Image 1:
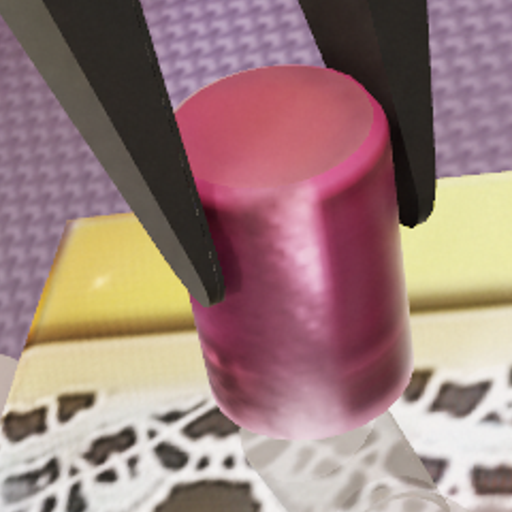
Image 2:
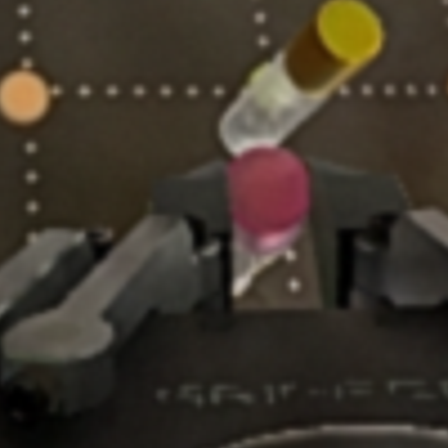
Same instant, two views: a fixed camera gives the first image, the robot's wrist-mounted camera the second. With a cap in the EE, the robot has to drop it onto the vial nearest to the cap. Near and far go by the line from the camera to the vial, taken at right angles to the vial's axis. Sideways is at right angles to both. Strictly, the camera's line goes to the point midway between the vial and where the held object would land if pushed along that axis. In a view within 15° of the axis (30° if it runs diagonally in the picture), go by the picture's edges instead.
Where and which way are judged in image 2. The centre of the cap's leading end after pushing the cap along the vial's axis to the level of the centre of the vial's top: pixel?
(252, 222)
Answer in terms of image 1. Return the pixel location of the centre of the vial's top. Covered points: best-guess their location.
(307, 417)
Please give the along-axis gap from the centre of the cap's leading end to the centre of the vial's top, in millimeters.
6
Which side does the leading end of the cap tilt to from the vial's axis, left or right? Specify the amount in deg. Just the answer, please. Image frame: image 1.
18 degrees left
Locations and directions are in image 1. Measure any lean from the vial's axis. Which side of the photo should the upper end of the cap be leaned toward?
The left.
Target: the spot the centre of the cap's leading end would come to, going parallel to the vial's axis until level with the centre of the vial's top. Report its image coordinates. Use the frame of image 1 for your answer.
(338, 407)
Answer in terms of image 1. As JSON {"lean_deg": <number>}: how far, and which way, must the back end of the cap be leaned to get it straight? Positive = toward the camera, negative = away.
{"lean_deg": 4}
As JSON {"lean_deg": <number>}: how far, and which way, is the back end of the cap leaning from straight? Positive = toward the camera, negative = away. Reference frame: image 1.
{"lean_deg": -4}
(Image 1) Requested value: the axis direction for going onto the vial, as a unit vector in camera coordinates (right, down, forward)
[0.36, 0.50, 0.79]
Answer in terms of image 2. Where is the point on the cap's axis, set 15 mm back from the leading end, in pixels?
(265, 197)
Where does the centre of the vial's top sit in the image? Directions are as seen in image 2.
(263, 228)
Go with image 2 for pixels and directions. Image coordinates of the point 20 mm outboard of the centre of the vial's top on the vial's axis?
(298, 201)
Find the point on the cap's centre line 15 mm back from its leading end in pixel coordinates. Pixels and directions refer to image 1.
(286, 220)
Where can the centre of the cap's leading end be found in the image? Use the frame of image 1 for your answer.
(311, 366)
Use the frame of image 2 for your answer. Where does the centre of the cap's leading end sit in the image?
(262, 214)
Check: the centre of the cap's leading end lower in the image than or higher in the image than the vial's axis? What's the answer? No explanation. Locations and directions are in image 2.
higher
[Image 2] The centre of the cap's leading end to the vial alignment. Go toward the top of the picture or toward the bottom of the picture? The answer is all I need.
down
